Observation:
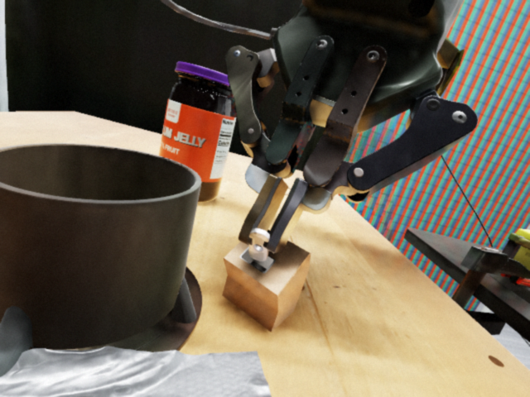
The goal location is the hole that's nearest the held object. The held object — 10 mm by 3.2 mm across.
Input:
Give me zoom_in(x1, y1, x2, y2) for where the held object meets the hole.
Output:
zoom_in(210, 200, 310, 300)
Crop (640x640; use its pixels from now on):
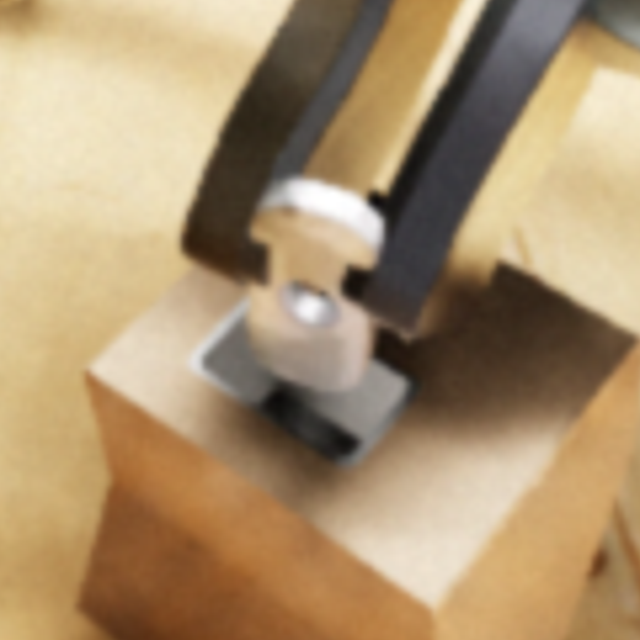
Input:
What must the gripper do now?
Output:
Tilt the held object's back end 6° to the left and 3° further from the camera, pivoting on its leading end. Turn it 19° clockwise, as seen from its back end. Then push it straight in.
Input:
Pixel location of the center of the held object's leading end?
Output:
(308, 371)
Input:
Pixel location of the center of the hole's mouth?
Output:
(303, 373)
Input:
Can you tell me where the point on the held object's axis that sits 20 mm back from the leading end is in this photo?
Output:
(319, 229)
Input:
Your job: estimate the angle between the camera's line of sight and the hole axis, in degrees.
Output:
34°
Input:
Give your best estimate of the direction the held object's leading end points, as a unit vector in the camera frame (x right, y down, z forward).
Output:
[-0.06, 0.69, 0.72]
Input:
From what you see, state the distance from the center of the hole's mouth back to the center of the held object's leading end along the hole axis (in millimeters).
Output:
1 mm
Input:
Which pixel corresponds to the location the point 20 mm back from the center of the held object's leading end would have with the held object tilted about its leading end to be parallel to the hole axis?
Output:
(292, 219)
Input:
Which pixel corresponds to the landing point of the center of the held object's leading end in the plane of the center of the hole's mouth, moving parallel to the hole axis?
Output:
(308, 375)
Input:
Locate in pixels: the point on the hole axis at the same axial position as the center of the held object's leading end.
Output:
(302, 369)
